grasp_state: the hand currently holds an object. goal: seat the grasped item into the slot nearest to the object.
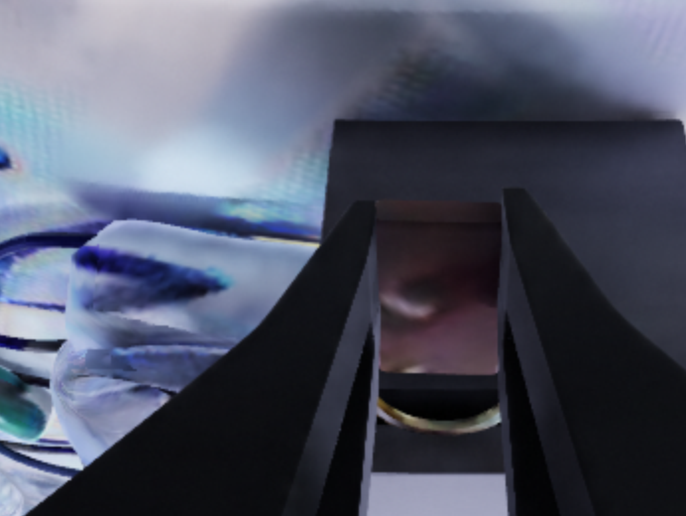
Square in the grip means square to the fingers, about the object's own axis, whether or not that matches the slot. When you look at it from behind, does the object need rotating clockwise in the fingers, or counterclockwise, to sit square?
counterclockwise

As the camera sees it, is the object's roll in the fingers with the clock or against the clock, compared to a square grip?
with the clock

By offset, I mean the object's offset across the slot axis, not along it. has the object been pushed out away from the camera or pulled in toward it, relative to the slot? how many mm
pulled in toward the camera, 4.4 mm

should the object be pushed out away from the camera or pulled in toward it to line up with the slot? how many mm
pushed out away from the camera, 4.4 mm

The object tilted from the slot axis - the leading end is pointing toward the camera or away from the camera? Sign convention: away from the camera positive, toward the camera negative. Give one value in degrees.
-12

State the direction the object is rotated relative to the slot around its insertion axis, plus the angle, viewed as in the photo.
clockwise, 2°

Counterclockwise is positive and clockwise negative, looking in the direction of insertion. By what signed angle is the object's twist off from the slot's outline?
-2°

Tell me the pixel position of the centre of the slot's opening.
(439, 407)

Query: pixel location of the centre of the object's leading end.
(440, 432)

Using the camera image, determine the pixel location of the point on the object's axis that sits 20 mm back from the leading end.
(439, 352)

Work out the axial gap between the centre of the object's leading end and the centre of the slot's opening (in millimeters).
0.3

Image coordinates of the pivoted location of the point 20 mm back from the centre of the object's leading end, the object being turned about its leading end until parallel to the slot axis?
(439, 378)

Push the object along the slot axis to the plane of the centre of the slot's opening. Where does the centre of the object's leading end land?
(440, 433)
